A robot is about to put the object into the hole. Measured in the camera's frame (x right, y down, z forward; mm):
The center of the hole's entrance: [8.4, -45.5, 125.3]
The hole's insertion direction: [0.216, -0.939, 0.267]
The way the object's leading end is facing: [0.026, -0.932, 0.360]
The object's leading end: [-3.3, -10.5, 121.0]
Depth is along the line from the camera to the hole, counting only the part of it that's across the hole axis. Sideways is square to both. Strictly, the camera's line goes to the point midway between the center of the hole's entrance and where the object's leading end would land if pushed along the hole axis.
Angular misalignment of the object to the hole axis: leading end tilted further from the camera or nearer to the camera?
Further
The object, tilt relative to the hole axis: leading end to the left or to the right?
Left
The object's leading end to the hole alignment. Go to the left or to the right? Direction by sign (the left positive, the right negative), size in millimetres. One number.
-3.5
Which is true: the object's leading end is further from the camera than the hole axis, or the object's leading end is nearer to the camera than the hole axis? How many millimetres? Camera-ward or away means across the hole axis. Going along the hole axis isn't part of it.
Further, 5.8 mm
